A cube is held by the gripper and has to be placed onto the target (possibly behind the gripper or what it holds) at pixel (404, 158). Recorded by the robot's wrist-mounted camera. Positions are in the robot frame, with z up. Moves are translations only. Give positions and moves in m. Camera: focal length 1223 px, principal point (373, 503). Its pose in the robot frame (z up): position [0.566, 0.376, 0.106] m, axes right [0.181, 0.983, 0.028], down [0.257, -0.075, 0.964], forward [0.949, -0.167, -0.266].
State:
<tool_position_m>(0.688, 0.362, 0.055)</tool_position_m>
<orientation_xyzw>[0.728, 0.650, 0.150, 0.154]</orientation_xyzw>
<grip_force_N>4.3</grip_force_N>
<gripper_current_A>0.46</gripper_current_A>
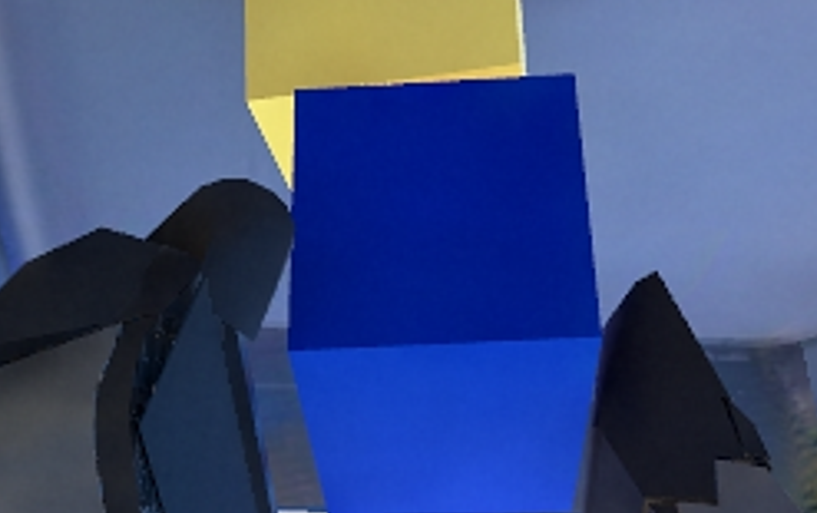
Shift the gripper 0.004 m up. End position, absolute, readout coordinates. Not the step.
(0.688, 0.362, 0.059)
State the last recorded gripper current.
0.46 A
